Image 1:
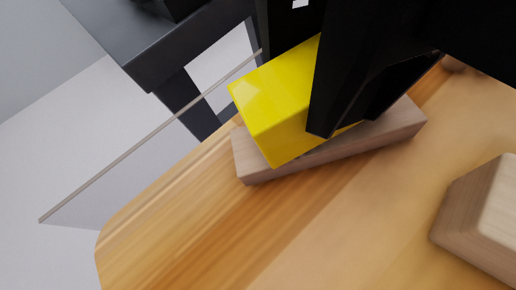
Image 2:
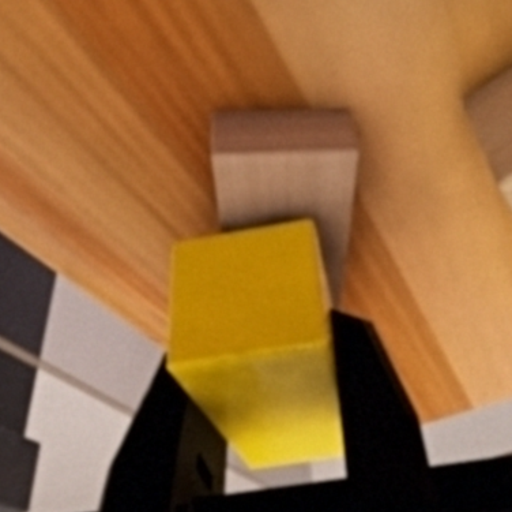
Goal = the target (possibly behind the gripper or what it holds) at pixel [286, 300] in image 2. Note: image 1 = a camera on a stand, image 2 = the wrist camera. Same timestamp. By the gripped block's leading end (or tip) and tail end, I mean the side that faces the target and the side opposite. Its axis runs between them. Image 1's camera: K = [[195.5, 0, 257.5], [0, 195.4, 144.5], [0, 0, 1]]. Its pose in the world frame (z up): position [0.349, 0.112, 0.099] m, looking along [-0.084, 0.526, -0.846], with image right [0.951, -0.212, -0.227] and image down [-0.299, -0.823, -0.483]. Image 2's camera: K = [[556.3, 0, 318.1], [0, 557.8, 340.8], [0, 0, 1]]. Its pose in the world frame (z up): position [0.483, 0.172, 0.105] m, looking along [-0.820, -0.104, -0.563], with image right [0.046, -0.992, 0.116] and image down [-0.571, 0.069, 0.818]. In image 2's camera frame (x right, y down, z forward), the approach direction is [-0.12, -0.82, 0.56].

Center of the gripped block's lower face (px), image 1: (315, 115)
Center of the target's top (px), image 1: (317, 125)
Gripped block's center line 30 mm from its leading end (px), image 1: (311, 66)
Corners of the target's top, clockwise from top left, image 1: (228, 129), (392, 76), (431, 119), (236, 178)
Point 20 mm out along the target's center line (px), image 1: (319, 97)
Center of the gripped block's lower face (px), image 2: (273, 309)
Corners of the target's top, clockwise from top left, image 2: (209, 155), (362, 149), (331, 384), (241, 392)
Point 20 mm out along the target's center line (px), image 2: (294, 366)
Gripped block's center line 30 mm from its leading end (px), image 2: (280, 420)
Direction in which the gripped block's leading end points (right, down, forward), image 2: [-0.10, -0.86, 0.51]
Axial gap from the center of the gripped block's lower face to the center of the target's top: 3 mm
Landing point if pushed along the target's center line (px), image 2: (272, 300)
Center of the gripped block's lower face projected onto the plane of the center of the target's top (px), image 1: (315, 119)

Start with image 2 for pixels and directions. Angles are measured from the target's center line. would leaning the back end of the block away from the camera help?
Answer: no

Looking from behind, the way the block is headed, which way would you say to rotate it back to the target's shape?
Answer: Clockwise.

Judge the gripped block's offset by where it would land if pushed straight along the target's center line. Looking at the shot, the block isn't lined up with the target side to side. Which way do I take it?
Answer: Right

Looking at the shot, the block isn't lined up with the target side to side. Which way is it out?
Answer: Left

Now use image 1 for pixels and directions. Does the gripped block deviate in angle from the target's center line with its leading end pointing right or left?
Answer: Right

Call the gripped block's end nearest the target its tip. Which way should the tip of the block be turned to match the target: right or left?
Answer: Left
